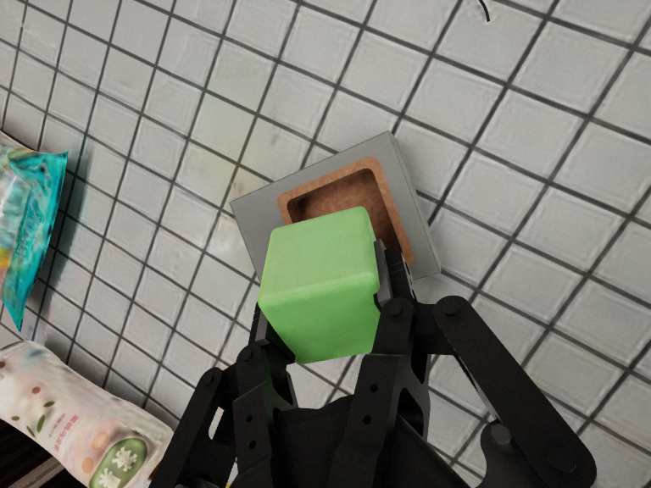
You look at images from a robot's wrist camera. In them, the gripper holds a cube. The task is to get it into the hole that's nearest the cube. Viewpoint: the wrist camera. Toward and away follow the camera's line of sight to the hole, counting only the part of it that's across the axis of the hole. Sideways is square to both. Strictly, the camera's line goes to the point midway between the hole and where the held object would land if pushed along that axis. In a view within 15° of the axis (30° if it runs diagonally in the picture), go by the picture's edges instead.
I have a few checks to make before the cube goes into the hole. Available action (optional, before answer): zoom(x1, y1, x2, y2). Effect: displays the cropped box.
zoom(220, 80, 500, 360)
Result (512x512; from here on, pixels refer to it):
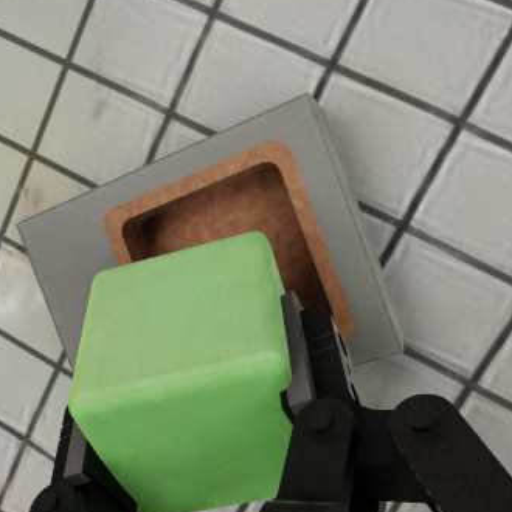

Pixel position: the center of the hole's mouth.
[223, 272]

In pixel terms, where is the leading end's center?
[202, 311]

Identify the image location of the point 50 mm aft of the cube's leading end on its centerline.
[202, 450]

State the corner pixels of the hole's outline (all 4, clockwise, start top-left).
[117, 223], [275, 156], [337, 326], [176, 378]

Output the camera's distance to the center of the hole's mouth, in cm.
20.6 cm

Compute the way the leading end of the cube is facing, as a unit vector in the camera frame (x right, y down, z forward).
[0.01, -0.63, 0.77]

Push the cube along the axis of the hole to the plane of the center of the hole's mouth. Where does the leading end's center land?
[218, 302]

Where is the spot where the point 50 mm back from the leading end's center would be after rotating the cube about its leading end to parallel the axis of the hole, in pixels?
[137, 348]

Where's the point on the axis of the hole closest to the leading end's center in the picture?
[207, 279]

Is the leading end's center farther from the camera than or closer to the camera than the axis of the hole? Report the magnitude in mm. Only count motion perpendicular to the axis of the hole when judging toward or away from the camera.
farther, 6 mm

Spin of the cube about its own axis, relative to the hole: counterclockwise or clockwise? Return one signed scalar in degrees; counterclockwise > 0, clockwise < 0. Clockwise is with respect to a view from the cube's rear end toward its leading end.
-8

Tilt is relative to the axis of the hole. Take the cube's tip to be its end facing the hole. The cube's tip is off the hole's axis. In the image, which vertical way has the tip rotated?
Up

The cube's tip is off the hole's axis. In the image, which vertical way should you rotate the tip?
Down

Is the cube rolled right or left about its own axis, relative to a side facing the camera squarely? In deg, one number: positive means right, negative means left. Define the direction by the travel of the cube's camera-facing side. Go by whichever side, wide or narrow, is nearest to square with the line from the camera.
-17

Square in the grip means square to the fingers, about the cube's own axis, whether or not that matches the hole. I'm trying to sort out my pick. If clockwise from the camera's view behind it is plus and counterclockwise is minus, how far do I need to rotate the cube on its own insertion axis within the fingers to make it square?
-9°

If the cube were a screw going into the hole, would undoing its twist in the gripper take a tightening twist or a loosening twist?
It would take a loosening twist of 9 degrees.

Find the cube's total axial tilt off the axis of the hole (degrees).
35 degrees
